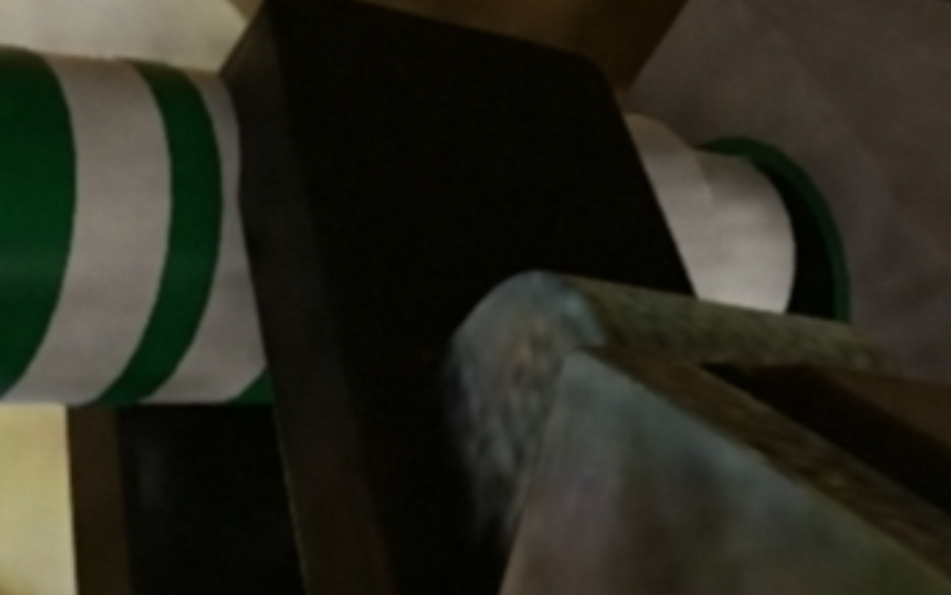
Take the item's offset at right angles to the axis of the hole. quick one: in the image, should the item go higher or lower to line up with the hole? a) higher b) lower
b
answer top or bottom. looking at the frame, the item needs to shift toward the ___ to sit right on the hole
bottom
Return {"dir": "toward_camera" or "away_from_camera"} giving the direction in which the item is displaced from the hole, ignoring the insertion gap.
{"dir": "toward_camera"}
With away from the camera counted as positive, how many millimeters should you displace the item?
1.6 mm
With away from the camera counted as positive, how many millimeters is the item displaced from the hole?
-1.6 mm
